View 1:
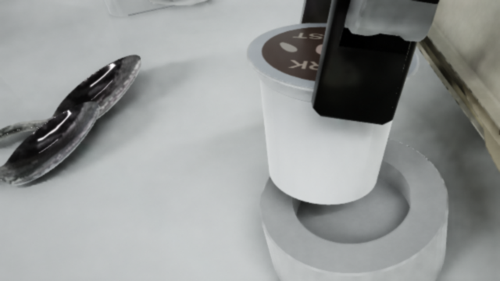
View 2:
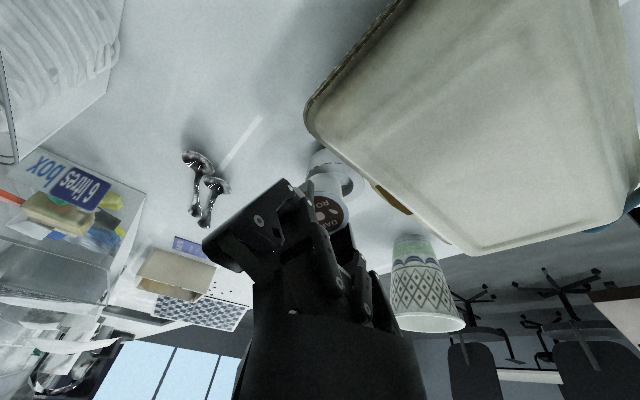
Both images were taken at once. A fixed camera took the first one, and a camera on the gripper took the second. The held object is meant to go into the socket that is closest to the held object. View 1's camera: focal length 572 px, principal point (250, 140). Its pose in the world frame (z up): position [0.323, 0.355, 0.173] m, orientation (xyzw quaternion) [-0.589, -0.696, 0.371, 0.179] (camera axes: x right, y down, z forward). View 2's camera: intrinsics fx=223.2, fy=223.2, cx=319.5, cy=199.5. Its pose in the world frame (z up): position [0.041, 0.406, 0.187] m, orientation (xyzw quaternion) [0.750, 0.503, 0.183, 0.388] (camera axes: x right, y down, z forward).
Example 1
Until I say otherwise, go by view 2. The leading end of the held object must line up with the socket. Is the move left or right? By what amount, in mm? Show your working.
Leading end at (323, 188), socket at (334, 185)
Gap along the axis ≈ 5.8 mm
Pushed straight in, it lands at (324, 184)
Its miss has a component of 10.5 px left
Scale that way ≈ 0.95 px/mm
Offset = 10.5 / 0.95 = 11.1 mm
So: right, 11.1 mm
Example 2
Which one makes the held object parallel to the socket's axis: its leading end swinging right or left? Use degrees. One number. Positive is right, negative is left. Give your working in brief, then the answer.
Leading end at (323, 188)
30 mm back along its center line: (321, 205)
If it were straight, that would be at (320, 211)
The difference has a component of 0.4 px right
At about 1.06 px/mm, that's 0.4 / 1.06 = 0.4 mm
Its rear end leans asin(0.4 / 30) = 1° that way, so its leading end points left
So: 1
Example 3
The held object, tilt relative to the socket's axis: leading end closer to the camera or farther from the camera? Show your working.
If it were straight, the held object would be seen about 48° from end-on
It's seen about 33° from end-on
Its rear end leans 48 - 33 = 15° closer to the camera, so its leading end points farther from the camera
So: farther
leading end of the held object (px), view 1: (322, 171)
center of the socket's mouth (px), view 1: (350, 196)
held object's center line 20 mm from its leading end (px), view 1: (326, 121)
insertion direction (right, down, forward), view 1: [0.19, 0.73, 0.66]
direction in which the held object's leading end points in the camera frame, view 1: [0.00, 0.85, 0.53]
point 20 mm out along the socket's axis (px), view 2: (332, 200)
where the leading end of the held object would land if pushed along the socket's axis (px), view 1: (324, 183)
